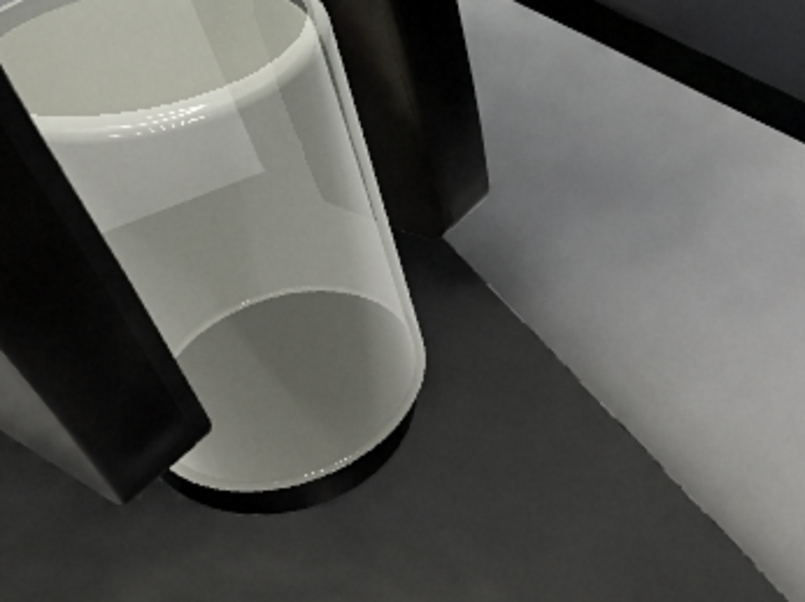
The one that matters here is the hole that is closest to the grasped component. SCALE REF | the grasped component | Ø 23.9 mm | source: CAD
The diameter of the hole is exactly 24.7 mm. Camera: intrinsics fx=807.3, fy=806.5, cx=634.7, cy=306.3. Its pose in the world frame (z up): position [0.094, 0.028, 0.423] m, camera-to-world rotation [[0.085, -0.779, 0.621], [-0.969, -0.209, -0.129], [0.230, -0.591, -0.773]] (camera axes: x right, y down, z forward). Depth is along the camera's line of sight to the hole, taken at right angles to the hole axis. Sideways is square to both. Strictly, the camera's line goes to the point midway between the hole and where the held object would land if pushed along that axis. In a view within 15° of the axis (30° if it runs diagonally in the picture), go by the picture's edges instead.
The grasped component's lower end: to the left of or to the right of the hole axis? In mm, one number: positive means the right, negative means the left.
+0.8
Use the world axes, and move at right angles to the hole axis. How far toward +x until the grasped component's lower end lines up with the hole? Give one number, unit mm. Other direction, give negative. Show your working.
Move to the right ≈ -0.8 mm, along [0.47, -0.88, 0.00]
Move away from the viewer ≈ 1.7 mm, along [0.88, 0.47, 0.00]
x: -0.8 × 0.47 + 1.7 × 0.88 = 1.1 mm
Answer: +1.1
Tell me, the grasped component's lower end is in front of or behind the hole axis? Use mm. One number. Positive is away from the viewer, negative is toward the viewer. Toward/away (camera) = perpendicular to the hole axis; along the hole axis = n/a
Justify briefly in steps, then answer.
Lower end at [290, 377], hole at [283, 390]
Gap along the axis ≈ 4.8 mm
Pushed straight in, it lands at [295, 404]
Its miss has a component of 15.3 px toward the viewer
Scale that way ≈ 9.02 px/mm
Offset = 15.3 / 9.02 = 1.7 mm
Answer: -1.7
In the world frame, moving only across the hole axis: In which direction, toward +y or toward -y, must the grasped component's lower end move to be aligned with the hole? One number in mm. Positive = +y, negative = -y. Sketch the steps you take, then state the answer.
Move to the right ≈ -0.8 mm, along [0.47, -0.88, 0.00]
Move away from the viewer ≈ 1.7 mm, along [0.88, 0.47, 0.00]
y: -0.8 × -0.88 + 1.7 × 0.47 = 1.5 mm
Answer: +1.5
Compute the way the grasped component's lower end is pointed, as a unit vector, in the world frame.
[-0.11, -0.21, -0.97]
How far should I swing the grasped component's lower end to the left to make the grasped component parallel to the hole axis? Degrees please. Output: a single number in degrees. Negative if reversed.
+8
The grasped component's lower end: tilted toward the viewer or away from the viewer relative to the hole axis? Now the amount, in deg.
11° toward
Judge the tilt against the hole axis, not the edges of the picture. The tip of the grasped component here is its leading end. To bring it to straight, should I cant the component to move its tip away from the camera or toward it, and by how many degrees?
Tip away from the camera, 11°
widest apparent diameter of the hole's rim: 286 px
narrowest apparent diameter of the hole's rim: 222 px
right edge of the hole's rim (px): [413, 363]
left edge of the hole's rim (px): [134, 421]
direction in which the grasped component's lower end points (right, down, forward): [-0.03, 0.70, 0.71]
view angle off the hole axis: 31°
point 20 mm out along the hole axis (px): [254, 256]
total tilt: 14°
